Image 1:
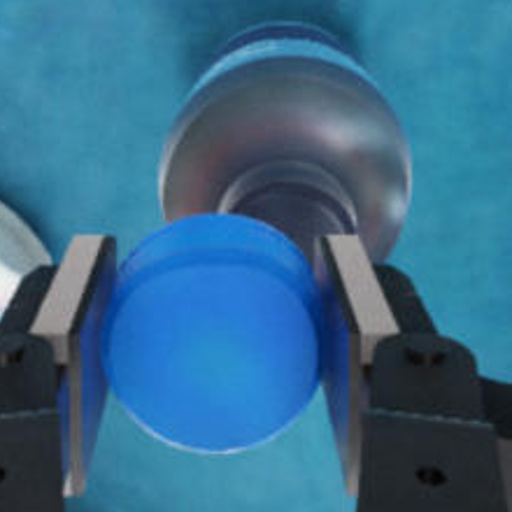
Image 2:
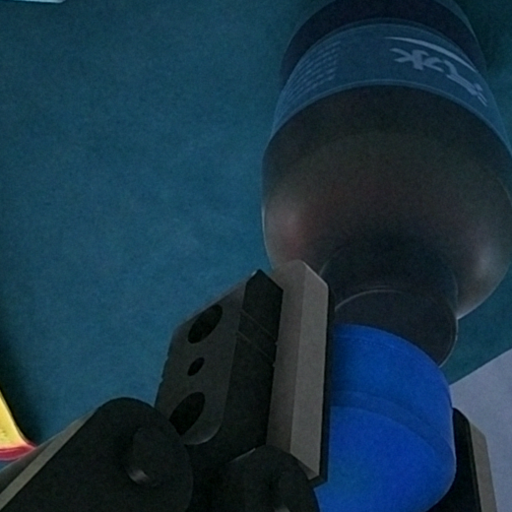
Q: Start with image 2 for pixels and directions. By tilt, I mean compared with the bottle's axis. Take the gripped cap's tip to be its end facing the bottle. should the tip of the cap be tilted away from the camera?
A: yes
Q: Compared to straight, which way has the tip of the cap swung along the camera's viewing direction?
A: Toward the camera
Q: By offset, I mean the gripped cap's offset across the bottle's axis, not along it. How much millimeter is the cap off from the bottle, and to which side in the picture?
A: 6.8 mm to the left
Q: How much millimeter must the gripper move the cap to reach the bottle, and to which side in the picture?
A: 6.8 mm to the right
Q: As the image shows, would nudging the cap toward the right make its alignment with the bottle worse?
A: No
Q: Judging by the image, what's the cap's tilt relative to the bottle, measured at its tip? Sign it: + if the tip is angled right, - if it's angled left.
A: -2°
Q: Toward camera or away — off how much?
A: 11.2 mm toward the camera.
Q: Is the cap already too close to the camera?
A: Yes
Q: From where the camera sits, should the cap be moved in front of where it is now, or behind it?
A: behind
